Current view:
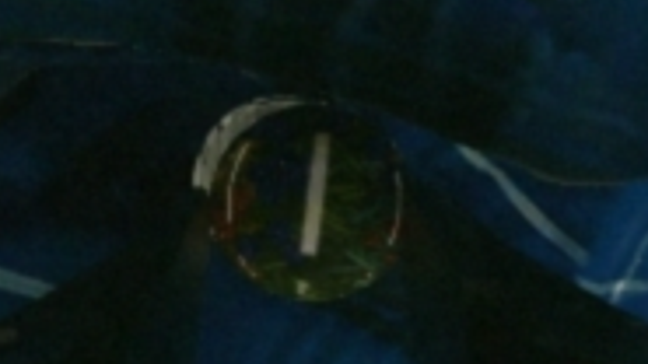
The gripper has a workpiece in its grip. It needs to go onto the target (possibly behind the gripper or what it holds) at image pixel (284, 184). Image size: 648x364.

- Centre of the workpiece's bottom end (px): (312, 202)
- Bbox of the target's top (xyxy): [193, 96, 372, 268]
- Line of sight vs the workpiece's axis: 21°
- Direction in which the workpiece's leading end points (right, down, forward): [0.02, -0.20, 0.98]
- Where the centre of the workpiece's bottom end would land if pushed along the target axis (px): (304, 183)
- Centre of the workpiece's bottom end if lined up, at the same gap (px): (289, 203)
